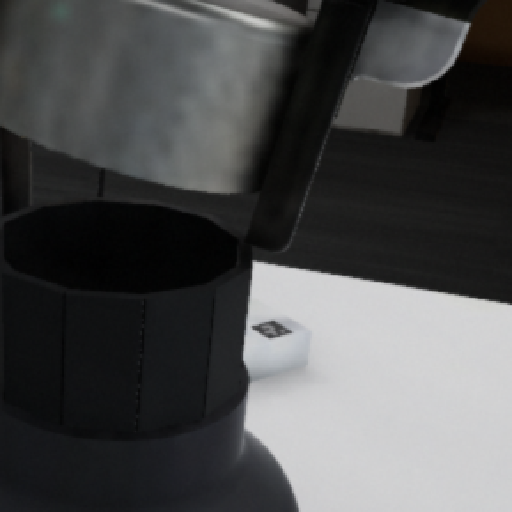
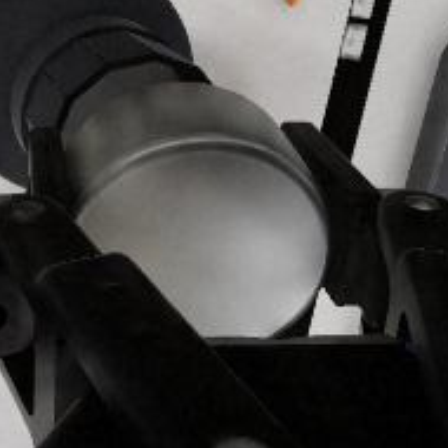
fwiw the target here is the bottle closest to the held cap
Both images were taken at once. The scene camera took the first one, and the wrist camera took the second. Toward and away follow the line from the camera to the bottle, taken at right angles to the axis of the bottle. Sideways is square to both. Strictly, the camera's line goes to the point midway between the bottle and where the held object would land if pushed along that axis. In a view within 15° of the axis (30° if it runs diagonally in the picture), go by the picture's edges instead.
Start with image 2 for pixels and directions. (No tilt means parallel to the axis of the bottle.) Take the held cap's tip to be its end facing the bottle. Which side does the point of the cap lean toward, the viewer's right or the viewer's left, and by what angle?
The viewer's right, 14°
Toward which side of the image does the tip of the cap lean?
Right
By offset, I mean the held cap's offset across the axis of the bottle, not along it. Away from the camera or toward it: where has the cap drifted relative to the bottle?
Away from it
